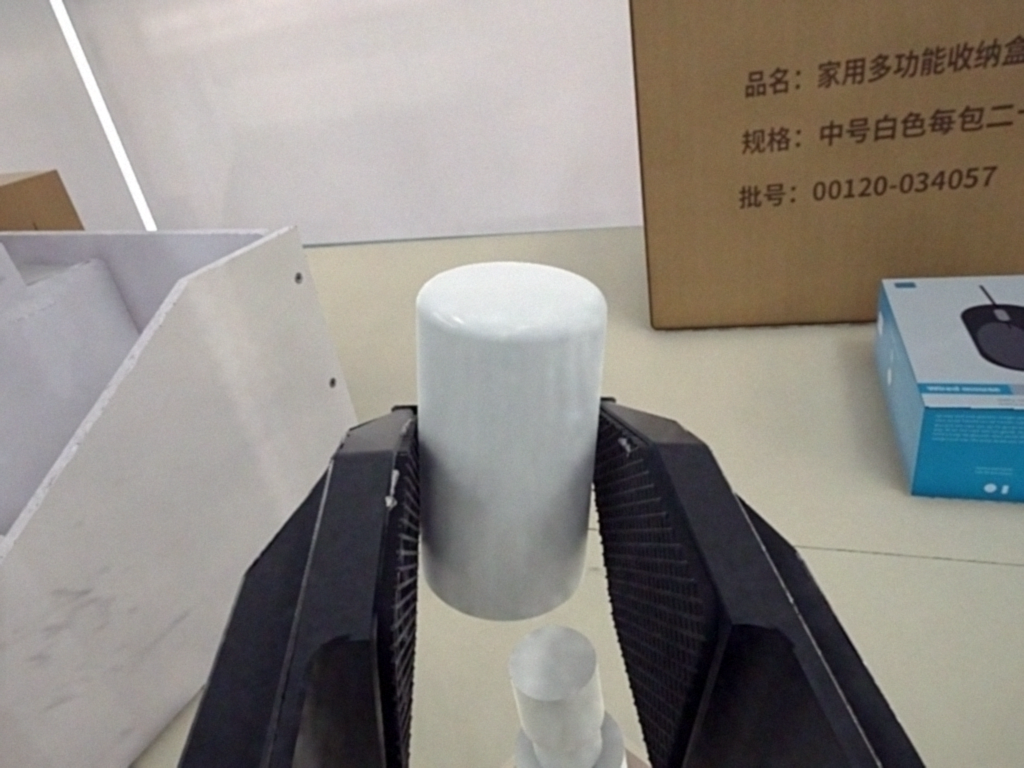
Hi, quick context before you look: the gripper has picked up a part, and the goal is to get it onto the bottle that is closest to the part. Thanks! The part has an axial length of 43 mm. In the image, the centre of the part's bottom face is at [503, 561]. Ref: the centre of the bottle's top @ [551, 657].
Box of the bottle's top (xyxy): [507, 622, 596, 697]
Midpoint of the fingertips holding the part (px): [501, 414]
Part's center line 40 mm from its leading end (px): [511, 306]
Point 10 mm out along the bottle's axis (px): [543, 614]
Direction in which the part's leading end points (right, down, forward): [-0.03, 0.89, 0.46]
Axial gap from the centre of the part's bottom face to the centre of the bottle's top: 21.6 mm
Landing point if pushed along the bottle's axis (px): [524, 659]
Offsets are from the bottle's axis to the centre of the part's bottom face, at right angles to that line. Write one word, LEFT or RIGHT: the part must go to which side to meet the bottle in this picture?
RIGHT
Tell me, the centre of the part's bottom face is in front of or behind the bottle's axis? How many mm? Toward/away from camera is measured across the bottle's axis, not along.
Behind, 0.9 mm
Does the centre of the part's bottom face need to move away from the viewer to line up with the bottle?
No
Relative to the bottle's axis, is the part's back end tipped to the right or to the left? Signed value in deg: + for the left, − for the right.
-11
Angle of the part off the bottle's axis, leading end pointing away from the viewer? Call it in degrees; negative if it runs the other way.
-1
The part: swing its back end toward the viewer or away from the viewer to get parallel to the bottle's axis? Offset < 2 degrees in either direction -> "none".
none
